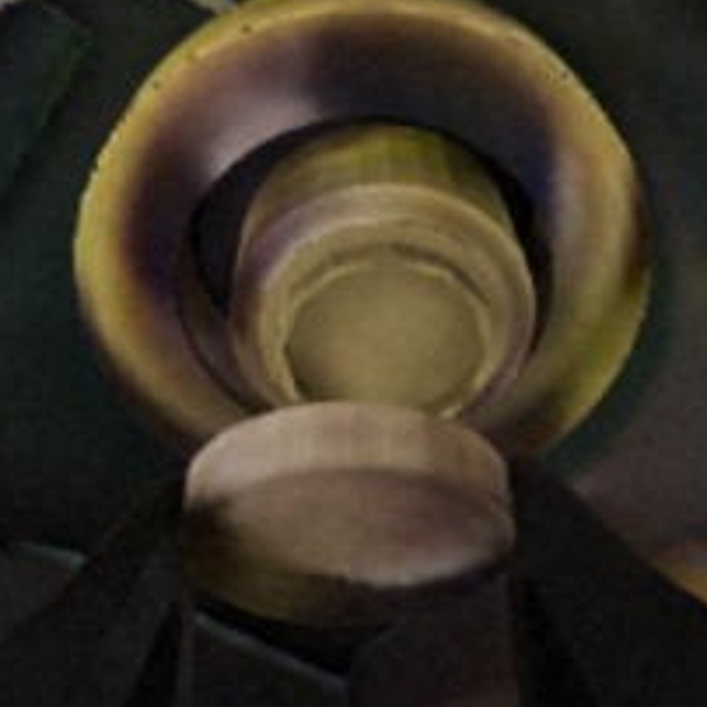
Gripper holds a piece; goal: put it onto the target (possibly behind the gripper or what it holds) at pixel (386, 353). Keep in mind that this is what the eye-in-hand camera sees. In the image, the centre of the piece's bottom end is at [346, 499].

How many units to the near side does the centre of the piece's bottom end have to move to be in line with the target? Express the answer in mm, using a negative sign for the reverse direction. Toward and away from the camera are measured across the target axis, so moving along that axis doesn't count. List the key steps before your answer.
Leading end at [346, 499], target at [386, 353]
Gap along the axis ≈ 34.8 mm
Pushed straight on, it lands at [343, 343]
Its miss has a component of 11.7 px to the near side
Scale that way ≈ 5.37 px/mm
Offset = 11.7 / 5.37 = 2.2 mm
Answer: -2.2

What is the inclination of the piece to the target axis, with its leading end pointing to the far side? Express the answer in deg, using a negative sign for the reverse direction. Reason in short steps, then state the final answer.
Leading end at [346, 499]
10 mm back along its center line: [348, 570]
If it were straight, that would be at [347, 557]
The difference has a component of 15.2 px to the far side
At about 5.76 px/mm, that's 15.2 / 5.76 = 2.6 mm
Its tail end leans asin(2.6 / 10) = 15° that way, so its leading end points to the near side
Answer: -15

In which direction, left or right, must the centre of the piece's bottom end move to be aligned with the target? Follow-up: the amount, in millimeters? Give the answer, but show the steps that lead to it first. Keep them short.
Leading end at [346, 499], target at [386, 353]
Gap along the axis ≈ 34.8 mm
Pushed straight on, it lands at [343, 343]
Its miss has a component of 41.5 px left
Scale that way ≈ 6.49 px/mm
Offset = 41.5 / 6.49 = 6.4 mm
Answer: Right, 6.4 mm

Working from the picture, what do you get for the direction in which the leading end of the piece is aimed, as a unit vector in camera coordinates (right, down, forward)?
[-0.02, -0.68, 0.74]

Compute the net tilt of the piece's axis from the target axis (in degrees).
15°
